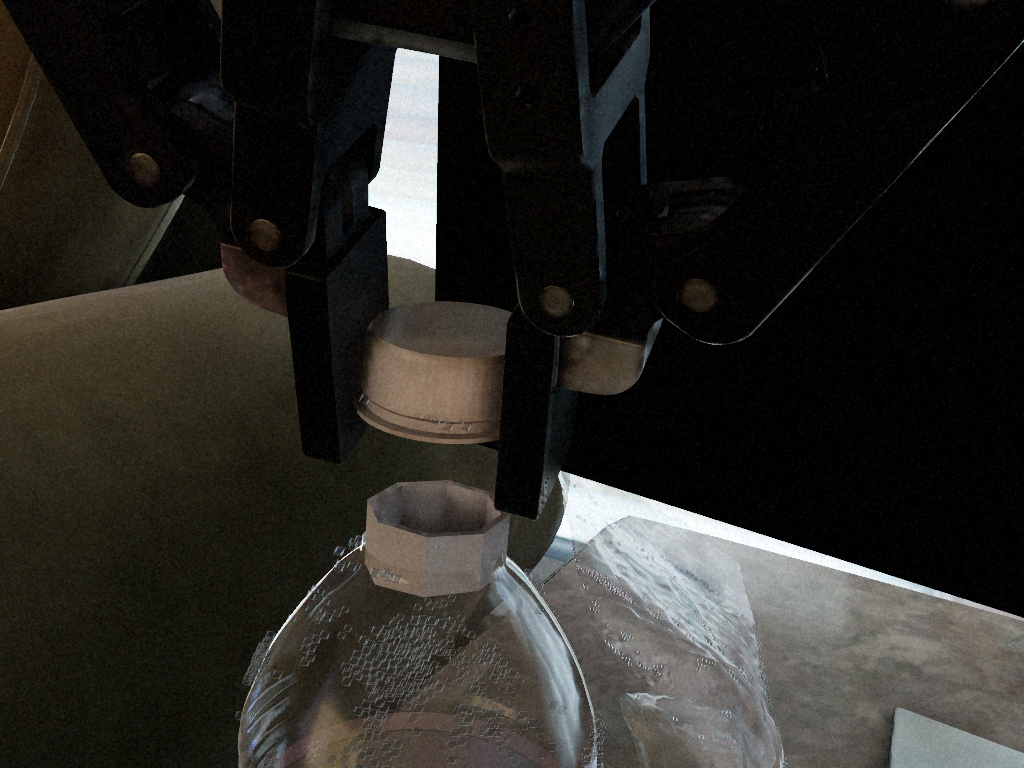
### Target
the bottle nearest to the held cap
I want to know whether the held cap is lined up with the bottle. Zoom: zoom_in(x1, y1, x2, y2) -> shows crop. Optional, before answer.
zoom_in(220, 300, 610, 690)
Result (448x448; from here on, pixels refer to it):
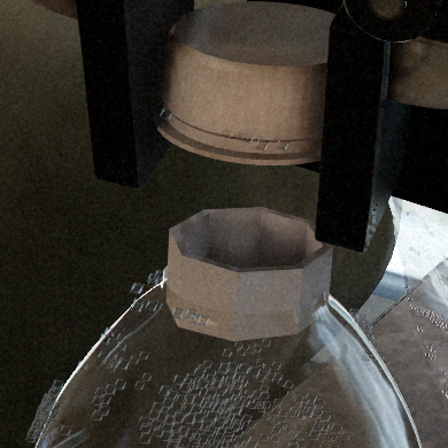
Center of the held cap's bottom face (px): (260, 122)
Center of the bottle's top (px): (251, 237)
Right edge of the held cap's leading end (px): (366, 128)
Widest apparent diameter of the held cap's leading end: 213 px
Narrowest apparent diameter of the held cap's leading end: 84 px
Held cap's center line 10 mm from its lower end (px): (264, 57)
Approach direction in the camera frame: [-0.08, 0.95, 0.30]
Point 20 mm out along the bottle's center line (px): (259, 112)
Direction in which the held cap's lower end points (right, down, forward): [-0.08, 0.92, 0.38]
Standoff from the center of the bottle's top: 20.2 mm
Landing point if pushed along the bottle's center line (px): (252, 252)
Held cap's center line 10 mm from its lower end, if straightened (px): (265, 55)
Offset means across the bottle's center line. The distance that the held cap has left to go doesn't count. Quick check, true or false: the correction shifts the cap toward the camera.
False
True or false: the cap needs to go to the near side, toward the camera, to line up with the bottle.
False
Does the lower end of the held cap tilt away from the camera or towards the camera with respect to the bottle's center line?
Away
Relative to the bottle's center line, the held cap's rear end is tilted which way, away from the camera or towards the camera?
Towards
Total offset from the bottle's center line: 5.1 mm
